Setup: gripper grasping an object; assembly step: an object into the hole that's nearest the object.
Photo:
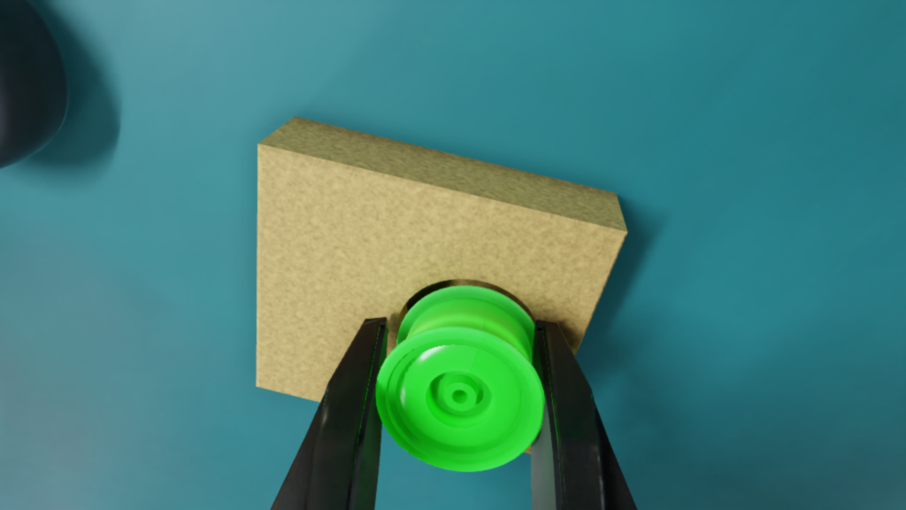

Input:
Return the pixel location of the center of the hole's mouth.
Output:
(467, 340)
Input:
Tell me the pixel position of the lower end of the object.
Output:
(468, 351)
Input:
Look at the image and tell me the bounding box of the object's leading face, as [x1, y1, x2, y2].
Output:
[397, 284, 542, 412]
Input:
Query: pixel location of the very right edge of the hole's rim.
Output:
(539, 353)
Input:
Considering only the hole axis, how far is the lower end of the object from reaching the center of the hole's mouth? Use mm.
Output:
3.6 mm
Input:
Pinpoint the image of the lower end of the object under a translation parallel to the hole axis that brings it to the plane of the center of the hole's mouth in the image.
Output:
(470, 341)
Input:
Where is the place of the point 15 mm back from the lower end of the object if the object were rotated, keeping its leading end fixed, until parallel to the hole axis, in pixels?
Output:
(460, 398)
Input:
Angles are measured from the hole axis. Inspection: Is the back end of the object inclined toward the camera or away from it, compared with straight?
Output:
The back end is inclined 10° toward the camera.
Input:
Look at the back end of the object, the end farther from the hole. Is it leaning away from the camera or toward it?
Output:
Toward it
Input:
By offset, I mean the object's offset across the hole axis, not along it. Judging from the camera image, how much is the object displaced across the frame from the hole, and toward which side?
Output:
0.7 mm toward the right
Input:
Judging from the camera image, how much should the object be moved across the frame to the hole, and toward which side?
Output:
0.7 mm toward the left
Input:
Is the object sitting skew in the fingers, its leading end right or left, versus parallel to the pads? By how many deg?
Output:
5° right
